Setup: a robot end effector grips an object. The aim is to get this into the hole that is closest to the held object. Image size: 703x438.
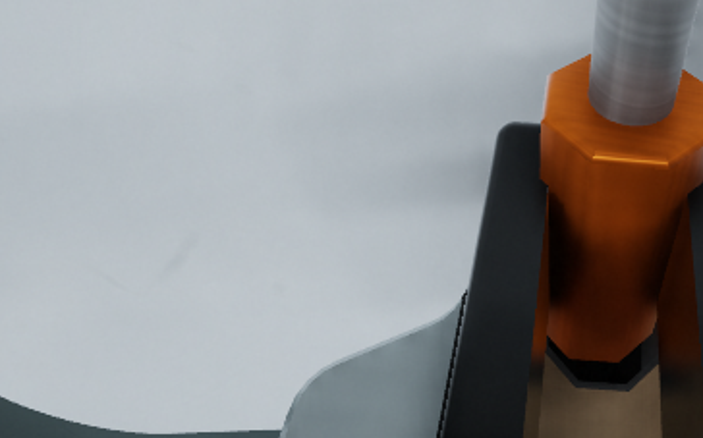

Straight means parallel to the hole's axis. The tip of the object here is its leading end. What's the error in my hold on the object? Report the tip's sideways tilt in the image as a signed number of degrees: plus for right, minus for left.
2°
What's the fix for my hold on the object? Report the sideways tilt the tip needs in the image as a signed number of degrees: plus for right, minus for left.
-2°
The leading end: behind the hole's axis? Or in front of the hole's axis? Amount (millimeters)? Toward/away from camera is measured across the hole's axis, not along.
2.0 mm in front
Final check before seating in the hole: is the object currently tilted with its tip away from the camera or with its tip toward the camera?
It is tilted with its tip 6° toward the camera.
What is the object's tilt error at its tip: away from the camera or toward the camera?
The tip is off by 6° toward the camera.
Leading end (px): x=595, y=311
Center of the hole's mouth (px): x=604, y=327
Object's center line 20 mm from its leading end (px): x=609, y=227
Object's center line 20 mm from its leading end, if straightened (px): x=611, y=244
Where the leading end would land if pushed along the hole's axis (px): x=589, y=335
